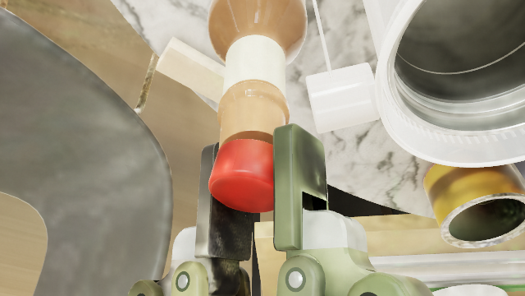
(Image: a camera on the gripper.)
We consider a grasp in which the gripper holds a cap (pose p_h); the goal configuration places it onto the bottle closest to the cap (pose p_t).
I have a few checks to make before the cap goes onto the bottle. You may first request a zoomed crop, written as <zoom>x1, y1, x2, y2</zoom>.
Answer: <zoom>200, 100, 330, 230</zoom>
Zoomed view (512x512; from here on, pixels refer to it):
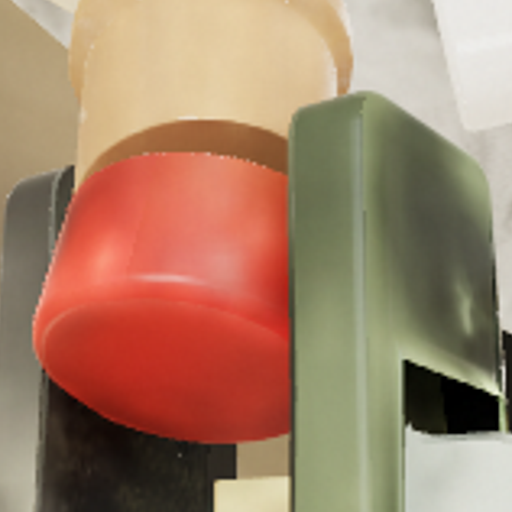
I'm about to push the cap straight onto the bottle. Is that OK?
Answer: No. Tilt the cap's back end 8° to the right and 10° toward the viewer, pivoting on its leading end. Move the cap 1 mm to the left. Then slide it straight on.
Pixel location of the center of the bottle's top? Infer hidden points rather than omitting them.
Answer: [207, 218]
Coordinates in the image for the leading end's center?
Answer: [213, 243]
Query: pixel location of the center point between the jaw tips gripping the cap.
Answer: [248, 170]
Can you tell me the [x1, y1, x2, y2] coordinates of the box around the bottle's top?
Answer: [73, 119, 340, 305]
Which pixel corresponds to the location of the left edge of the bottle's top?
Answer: [70, 217]
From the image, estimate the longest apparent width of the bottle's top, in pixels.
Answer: 268
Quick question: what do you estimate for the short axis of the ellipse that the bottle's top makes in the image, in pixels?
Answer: 185
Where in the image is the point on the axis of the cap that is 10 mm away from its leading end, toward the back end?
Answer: [194, 349]
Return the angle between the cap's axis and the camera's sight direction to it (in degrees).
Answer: 57
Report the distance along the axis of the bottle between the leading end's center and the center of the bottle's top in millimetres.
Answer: 3 mm
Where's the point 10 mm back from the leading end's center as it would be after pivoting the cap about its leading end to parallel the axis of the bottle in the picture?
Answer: [212, 337]
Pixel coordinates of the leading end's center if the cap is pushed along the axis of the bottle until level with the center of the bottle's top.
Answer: [213, 218]
